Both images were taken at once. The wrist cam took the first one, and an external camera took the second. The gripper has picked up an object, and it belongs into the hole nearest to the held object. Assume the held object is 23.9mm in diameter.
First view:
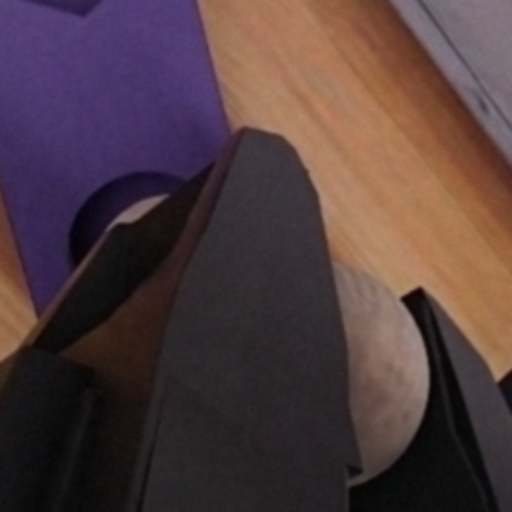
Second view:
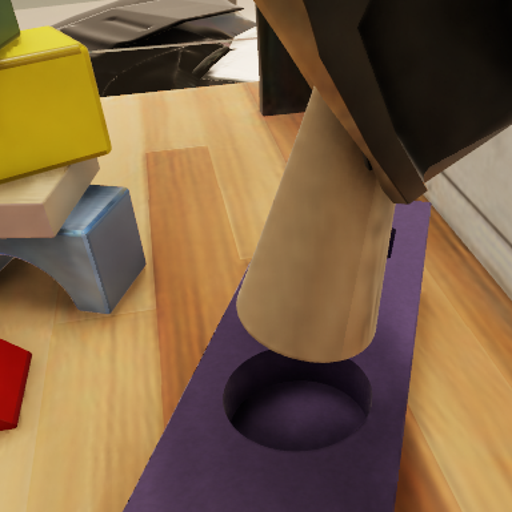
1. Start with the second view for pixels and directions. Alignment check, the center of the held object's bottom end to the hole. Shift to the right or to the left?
left

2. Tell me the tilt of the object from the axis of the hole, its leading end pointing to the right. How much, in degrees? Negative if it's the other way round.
-12

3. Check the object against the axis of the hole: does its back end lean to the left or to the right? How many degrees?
12 degrees right

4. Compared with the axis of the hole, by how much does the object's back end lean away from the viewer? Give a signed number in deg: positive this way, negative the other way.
-1
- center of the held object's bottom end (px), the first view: [164, 269]
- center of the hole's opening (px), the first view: [146, 247]
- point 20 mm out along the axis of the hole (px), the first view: [156, 281]
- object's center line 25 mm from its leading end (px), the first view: [222, 306]
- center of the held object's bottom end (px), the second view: [306, 316]
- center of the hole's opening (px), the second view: [297, 393]
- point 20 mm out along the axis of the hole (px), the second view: [294, 308]
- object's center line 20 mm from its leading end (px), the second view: [333, 209]
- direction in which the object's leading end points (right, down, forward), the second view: [-0.18, 0.70, 0.70]
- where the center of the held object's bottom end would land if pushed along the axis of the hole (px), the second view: [307, 391]
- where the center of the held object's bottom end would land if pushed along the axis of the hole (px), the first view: [154, 240]

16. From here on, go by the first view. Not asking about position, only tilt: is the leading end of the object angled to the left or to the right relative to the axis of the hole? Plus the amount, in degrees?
12 degrees left

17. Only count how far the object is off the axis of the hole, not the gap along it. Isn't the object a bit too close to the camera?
Yes

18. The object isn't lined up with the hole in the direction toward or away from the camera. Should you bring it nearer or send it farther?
Farther
